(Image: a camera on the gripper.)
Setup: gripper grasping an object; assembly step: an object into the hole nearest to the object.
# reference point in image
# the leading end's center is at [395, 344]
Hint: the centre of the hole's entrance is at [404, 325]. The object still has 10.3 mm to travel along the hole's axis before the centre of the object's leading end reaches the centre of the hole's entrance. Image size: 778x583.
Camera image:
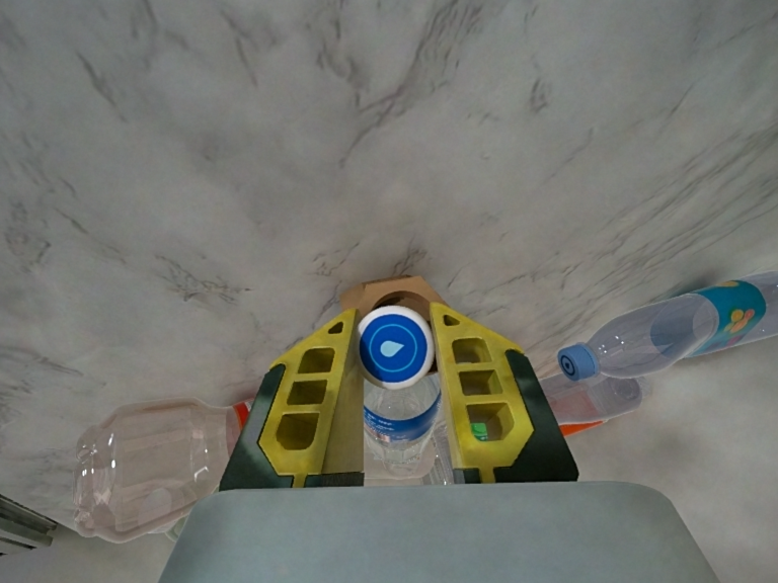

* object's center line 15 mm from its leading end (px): [392, 347]
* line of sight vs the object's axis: 6 deg
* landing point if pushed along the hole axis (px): [392, 348]
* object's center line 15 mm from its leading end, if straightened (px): [399, 337]
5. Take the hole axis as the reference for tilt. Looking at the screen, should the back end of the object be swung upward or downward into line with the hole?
upward
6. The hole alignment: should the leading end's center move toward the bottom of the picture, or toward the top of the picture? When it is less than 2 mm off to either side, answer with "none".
up
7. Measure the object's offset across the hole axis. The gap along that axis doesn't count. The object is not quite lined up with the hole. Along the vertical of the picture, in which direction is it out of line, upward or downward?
Downward
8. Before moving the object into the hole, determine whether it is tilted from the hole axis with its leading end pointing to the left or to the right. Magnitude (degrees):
right, 8 deg
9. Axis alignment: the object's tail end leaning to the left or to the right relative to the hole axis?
left
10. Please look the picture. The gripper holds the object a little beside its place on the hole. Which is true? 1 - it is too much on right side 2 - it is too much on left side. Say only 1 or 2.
2
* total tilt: 17 deg
